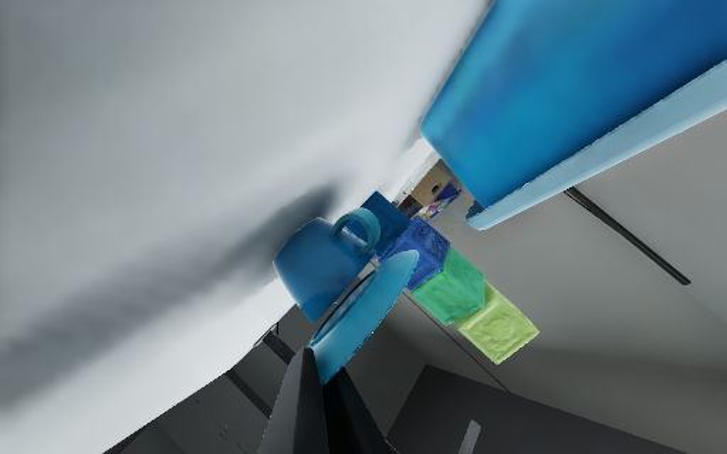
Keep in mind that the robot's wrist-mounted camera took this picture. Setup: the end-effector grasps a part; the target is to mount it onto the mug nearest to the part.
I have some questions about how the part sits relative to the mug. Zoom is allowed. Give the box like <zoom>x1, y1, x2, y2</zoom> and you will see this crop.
<zoom>220, 234, 440, 454</zoom>
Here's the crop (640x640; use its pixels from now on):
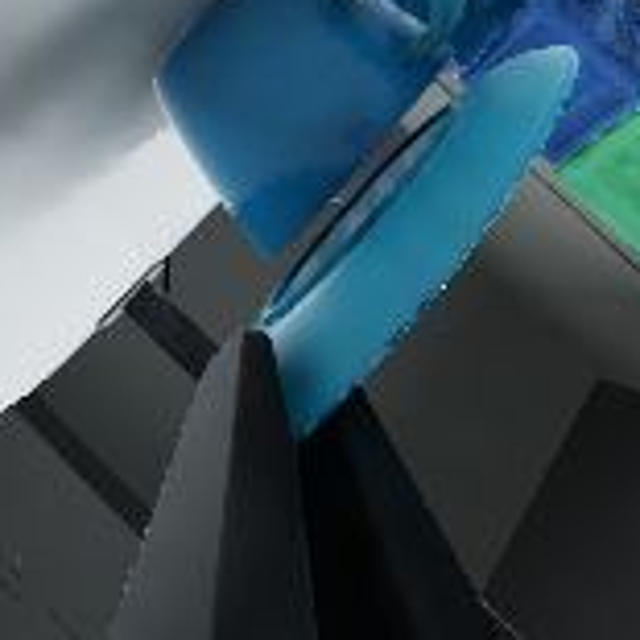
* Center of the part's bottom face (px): (361, 200)
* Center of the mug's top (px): (366, 150)
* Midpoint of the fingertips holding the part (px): (260, 349)
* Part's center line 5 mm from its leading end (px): (380, 219)
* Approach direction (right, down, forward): [-0.74, -0.67, 0.07]
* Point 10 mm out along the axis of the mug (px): (400, 181)
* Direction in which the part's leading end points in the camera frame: [-0.73, -0.68, 0.08]
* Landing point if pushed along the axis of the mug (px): (341, 182)

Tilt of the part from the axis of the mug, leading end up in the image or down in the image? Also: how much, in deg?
Up, 1°
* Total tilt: 1°
